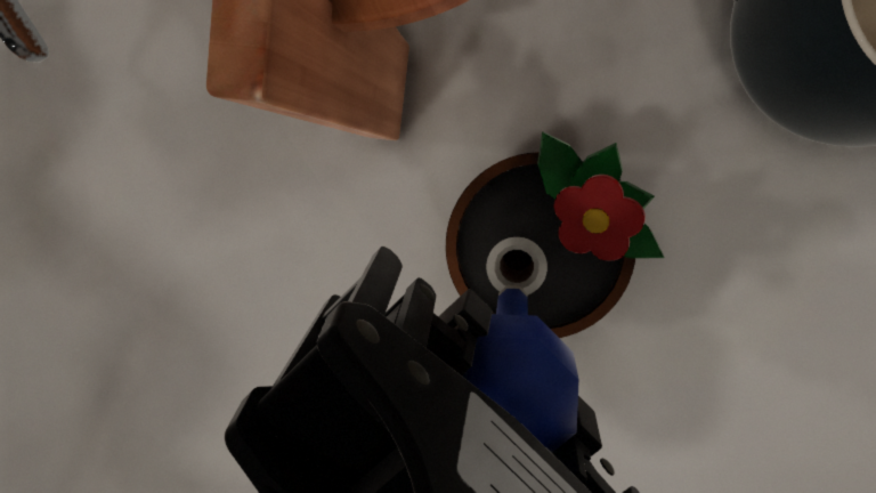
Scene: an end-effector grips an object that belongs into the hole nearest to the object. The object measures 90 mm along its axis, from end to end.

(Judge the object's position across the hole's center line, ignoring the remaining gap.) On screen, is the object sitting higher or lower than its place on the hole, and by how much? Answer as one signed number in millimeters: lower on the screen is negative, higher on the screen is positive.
-10 mm

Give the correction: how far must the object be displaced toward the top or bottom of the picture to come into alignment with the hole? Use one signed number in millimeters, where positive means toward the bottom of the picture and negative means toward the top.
-10 mm

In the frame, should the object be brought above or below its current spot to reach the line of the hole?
Above

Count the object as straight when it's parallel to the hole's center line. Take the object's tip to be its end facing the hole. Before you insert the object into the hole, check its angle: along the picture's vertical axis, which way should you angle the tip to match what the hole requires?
Down

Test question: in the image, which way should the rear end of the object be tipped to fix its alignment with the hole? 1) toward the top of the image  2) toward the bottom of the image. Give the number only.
1

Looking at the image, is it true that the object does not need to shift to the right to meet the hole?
No

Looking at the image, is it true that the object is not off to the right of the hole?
Yes

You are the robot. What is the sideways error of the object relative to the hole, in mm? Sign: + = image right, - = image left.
-1 mm
